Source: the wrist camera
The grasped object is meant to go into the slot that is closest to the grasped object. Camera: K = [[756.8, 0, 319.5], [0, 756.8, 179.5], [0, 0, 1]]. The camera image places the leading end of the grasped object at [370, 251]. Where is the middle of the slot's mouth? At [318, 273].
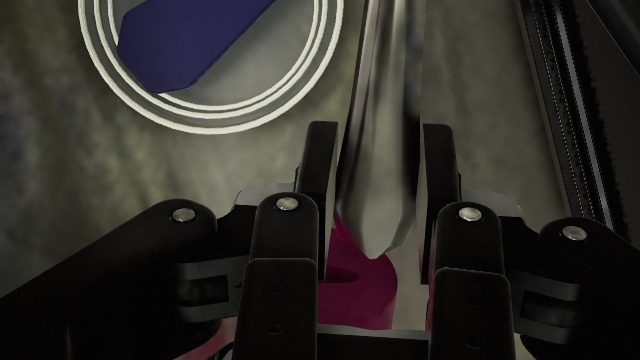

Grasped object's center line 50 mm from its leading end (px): [386, 92]
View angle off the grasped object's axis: 46°
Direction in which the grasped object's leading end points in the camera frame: [-0.03, 0.77, 0.63]
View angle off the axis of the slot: 49°
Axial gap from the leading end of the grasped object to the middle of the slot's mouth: 14.8 mm
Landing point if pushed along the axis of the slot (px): [366, 292]

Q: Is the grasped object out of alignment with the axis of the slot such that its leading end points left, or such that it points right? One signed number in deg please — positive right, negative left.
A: 0

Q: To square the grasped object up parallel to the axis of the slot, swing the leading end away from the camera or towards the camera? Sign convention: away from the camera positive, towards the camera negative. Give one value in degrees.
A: -6

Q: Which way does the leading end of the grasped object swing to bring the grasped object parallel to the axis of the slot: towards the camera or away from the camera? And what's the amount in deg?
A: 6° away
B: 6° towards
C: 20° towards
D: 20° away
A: B

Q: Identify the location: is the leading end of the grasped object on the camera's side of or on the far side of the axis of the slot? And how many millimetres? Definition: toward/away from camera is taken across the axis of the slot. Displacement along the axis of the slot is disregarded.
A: Camera's side, 6.2 mm

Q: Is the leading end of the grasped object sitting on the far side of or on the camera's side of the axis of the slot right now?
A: Camera's side
